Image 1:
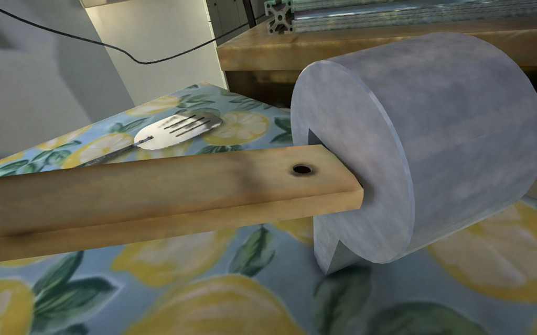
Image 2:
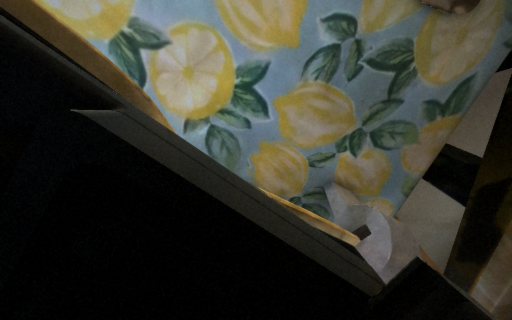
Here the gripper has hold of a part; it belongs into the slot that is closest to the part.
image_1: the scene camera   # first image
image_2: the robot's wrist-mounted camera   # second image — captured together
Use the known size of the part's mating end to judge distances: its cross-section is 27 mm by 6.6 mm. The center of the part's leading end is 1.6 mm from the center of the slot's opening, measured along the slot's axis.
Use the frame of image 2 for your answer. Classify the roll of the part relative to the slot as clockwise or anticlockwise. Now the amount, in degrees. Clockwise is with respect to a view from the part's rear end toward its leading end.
11° anticlockwise

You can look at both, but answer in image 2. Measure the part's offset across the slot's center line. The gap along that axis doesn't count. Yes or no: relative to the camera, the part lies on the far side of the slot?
Yes

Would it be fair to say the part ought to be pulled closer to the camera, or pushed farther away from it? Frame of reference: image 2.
pulled

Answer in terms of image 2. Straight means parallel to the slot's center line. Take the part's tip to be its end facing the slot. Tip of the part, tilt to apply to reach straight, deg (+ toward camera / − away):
12°

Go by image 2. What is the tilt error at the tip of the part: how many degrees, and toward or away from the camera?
12° away from the camera
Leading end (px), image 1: (342,171)
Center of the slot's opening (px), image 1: (330,165)
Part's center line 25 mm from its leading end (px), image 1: (257,181)
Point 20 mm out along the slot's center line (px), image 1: (274,185)
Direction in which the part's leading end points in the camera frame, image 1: [0.98, -0.10, 0.19]
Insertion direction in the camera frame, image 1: [0.93, -0.31, 0.19]
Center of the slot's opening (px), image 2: (354,237)
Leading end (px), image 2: (349,247)
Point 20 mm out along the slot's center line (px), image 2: (339,231)
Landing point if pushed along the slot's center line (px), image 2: (350,247)
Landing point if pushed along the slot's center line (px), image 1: (347,170)

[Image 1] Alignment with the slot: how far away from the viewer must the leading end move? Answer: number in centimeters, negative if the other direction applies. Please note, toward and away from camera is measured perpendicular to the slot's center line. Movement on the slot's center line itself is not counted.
1.0

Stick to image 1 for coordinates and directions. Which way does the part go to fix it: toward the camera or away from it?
Away from the camera, 10 mm.
